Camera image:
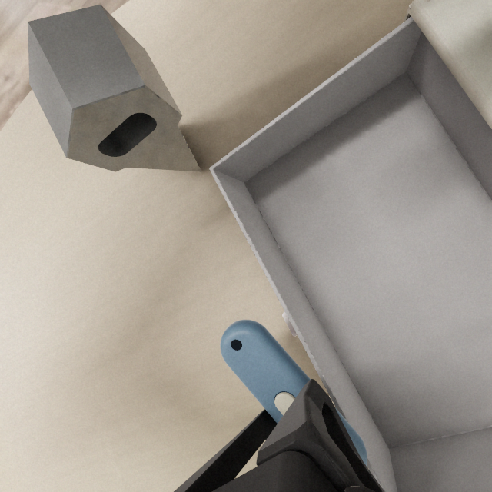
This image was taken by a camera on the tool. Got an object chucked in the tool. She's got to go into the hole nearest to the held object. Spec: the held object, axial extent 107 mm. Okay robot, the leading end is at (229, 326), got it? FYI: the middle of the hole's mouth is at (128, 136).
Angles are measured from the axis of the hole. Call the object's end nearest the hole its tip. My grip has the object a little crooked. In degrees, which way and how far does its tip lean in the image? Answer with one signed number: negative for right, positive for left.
12°
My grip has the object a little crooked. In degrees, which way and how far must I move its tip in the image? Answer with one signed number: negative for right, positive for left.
-12°
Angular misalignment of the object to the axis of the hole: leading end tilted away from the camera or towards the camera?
Towards
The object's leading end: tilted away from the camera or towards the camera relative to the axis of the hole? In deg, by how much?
Towards, 2°
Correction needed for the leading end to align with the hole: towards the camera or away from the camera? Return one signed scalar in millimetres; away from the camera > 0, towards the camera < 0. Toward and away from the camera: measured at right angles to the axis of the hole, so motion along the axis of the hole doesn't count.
-14
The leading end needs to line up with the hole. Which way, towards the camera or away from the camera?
Towards
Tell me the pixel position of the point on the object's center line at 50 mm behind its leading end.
(287, 394)
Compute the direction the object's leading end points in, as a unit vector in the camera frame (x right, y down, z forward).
[-0.66, -0.75, 0.03]
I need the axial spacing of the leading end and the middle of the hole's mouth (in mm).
121 mm
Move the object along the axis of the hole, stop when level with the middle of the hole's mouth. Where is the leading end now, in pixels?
(134, 149)
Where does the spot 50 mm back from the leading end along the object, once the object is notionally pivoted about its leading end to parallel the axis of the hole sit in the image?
(273, 408)
